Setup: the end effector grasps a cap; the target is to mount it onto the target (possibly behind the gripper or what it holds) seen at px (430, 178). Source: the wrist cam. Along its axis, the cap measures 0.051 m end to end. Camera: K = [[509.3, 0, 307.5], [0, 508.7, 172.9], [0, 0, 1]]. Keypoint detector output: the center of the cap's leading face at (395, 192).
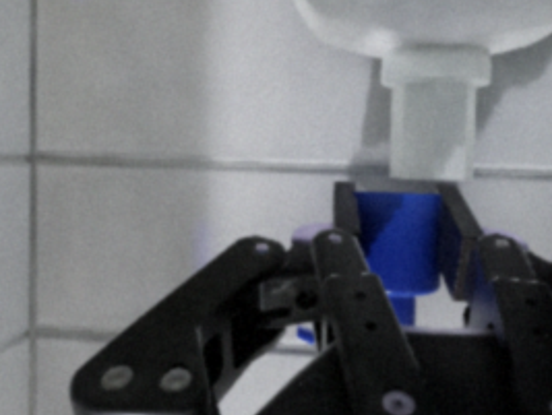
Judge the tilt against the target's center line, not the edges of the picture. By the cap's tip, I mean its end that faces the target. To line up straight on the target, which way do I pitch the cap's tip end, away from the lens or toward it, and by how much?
Toward the lens, 4°

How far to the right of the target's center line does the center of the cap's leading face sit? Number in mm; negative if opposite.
-10.7

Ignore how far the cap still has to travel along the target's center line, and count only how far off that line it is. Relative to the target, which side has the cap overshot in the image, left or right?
Left

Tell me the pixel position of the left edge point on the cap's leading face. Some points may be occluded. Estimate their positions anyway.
(349, 191)

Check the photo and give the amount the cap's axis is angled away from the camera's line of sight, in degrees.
90

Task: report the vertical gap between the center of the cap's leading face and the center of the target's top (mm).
5.4

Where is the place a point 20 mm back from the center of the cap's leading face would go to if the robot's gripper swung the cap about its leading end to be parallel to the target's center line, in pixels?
(394, 253)

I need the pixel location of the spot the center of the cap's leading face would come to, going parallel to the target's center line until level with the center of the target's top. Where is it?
(396, 176)

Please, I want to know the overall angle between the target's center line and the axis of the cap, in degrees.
5
